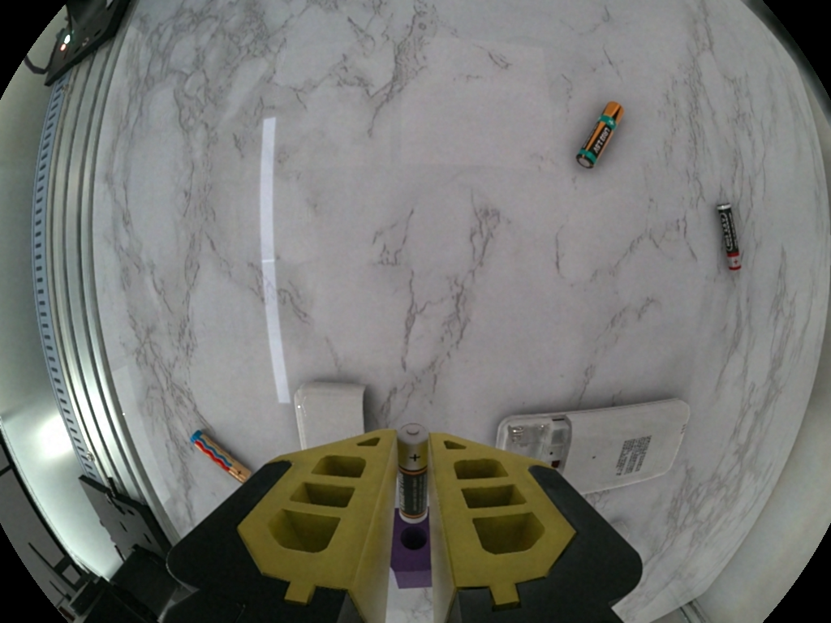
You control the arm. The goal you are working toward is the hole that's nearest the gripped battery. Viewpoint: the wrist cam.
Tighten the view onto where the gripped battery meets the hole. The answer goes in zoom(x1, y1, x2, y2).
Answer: zoom(340, 440, 480, 580)
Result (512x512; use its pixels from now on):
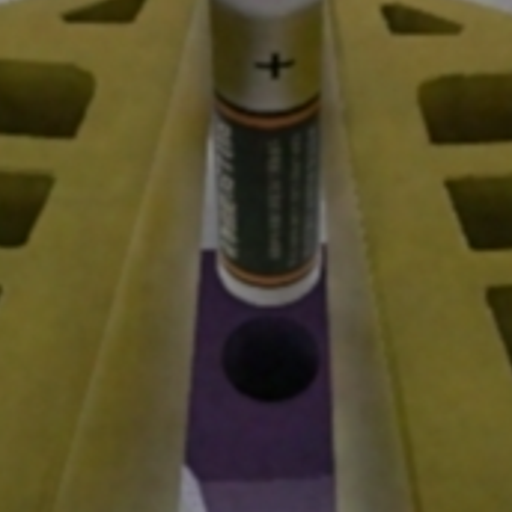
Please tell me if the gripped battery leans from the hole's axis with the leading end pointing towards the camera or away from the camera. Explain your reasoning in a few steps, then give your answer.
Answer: If it were straight, the gripped battery would be seen about 22° from end-on
It's seen about 33° from end-on
Its tail end leans 33 - 22 = 11° away from the camera, so its leading end points towards the camera
Final answer: towards
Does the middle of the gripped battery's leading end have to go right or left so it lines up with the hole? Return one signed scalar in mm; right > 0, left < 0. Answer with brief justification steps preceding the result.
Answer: Leading end at x=269, y=268, hole at x=270, y=358
Gap along the axis ≈ 21.1 mm
Pushed straight in, it lands at x=269, y=332
Its miss has a component of 1.0 px left
Scale that way ≈ 8.69 px/mm
Offset = 1.0 / 8.69 = 0.1 mm
Final answer: 0.1
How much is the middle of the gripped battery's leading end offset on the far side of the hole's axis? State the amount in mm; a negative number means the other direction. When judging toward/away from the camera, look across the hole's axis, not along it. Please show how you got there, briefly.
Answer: Leading end at x=269, y=268, hole at x=270, y=358
Gap along the axis ≈ 21.1 mm
Pushed straight in, it lands at x=269, y=332
Its miss has a component of 26.0 px away from the camera
Scale that way ≈ 7.54 px/mm
Offset = 26.0 / 7.54 = 3.4 mm
Final answer: 3.4
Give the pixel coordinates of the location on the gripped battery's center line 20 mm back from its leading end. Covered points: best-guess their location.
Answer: x=268, y=153
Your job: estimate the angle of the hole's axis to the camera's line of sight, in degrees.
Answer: 18
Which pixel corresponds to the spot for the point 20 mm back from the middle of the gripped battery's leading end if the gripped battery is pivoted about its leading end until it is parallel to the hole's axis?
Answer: x=269, y=187
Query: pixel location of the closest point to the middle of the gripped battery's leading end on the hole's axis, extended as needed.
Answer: x=270, y=298
